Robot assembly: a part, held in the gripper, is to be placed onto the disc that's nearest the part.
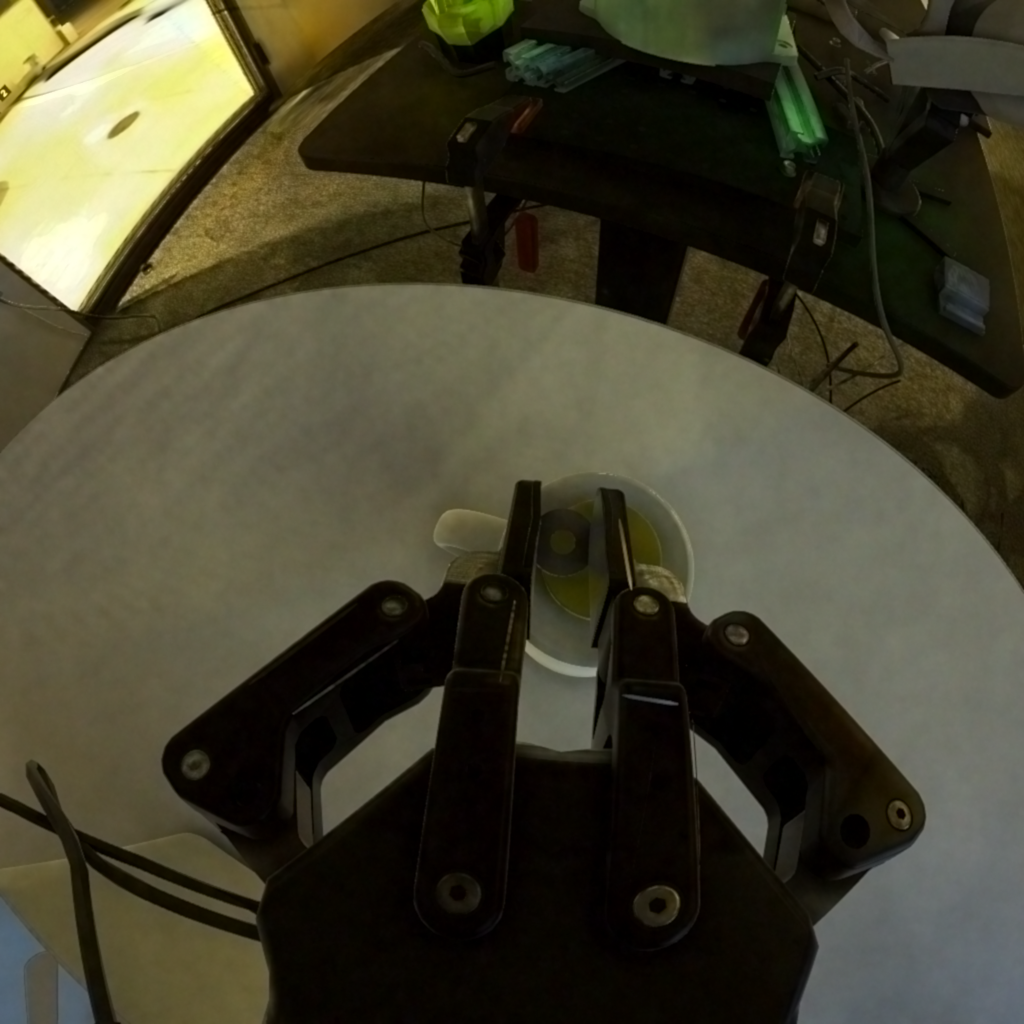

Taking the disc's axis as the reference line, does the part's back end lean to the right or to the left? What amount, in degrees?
Right, 5°
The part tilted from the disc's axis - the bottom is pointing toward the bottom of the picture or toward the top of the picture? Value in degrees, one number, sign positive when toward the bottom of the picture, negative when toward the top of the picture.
-2
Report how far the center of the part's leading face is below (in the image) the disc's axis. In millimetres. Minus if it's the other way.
-3.2
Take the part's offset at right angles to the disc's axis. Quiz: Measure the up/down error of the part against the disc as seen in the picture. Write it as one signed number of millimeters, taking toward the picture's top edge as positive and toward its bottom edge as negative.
+3.2 mm
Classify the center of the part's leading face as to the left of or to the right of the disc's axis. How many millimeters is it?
Left, 11.5 mm
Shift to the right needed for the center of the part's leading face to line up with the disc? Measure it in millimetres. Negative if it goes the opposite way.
11.5
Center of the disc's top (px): [601, 558]
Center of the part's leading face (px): [562, 543]
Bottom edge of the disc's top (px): [603, 619]
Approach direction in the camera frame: [0.10, 0.24, 0.96]
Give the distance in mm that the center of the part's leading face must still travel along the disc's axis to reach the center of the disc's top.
Can't tell exactly from nearly end-on: roughly 4 to 20 mm. A look from the side would help.
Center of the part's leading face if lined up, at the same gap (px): [603, 553]
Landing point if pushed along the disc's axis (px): [562, 548]
